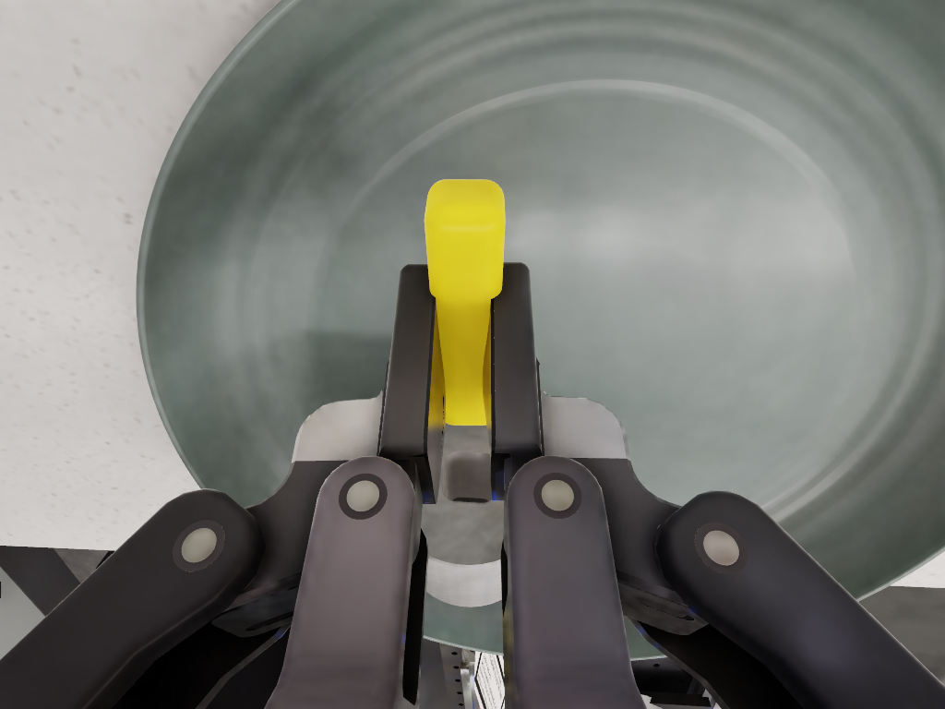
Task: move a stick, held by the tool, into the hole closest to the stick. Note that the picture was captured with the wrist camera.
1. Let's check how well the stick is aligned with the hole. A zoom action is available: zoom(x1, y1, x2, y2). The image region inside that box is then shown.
zoom(290, 230, 600, 540)
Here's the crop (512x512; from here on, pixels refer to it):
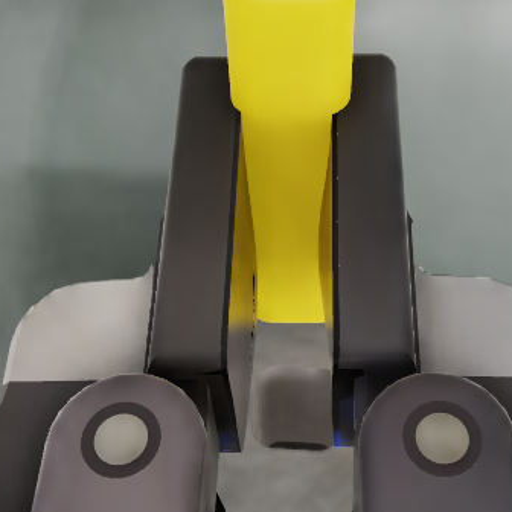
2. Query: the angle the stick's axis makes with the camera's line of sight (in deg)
37°
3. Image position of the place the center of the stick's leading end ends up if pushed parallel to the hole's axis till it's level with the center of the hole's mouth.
[296, 392]
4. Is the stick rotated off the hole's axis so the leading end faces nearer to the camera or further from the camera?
nearer
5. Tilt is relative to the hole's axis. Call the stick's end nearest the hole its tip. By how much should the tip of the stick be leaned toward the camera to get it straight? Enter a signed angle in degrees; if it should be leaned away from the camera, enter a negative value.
-5°
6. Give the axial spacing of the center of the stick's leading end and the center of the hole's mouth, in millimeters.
30.0 mm
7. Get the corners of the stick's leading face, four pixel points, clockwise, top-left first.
[255, 261], [336, 262], [336, 329], [250, 328]
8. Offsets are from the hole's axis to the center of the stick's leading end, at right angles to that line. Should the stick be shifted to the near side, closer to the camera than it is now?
Yes
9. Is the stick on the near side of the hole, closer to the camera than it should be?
No
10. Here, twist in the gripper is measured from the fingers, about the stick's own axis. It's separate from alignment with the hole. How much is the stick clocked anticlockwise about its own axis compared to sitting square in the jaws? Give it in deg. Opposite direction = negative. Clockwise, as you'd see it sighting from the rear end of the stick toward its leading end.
-1
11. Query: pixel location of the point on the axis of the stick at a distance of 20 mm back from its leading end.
[293, 191]
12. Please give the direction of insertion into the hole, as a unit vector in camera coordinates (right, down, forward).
[0.00, 0.61, 0.79]
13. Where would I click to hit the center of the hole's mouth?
[296, 406]
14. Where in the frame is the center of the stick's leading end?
[294, 294]
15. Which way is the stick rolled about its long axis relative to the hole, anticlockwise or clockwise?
anticlockwise
